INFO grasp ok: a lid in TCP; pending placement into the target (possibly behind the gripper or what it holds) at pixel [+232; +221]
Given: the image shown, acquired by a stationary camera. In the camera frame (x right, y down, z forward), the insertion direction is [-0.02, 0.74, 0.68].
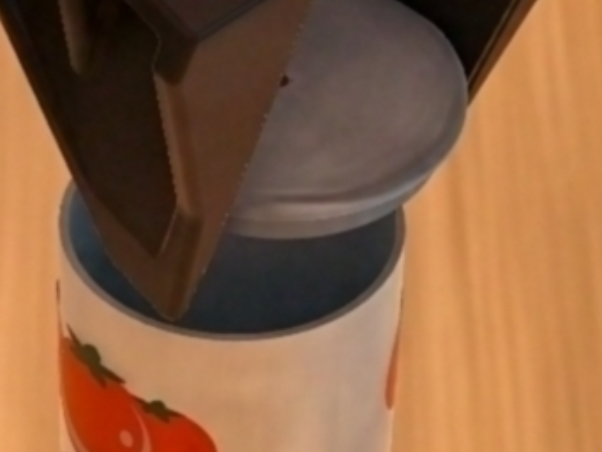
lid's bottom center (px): [278, 128]
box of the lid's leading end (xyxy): [111, 22, 445, 240]
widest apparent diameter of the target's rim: 328 px
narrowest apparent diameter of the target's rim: 218 px
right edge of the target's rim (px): [397, 227]
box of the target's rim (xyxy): [67, 114, 395, 334]
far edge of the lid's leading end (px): [281, 21]
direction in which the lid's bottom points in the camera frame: [-0.01, 0.73, 0.68]
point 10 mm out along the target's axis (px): [233, 162]
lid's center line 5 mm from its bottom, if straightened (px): [279, 97]
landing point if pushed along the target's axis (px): [273, 251]

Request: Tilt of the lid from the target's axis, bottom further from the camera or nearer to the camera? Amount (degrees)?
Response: 0°

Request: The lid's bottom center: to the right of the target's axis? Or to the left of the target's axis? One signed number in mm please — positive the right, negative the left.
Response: 5

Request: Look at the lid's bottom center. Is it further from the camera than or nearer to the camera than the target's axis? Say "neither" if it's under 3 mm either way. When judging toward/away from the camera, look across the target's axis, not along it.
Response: nearer

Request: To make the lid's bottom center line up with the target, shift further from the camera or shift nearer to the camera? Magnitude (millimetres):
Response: further, 5 mm
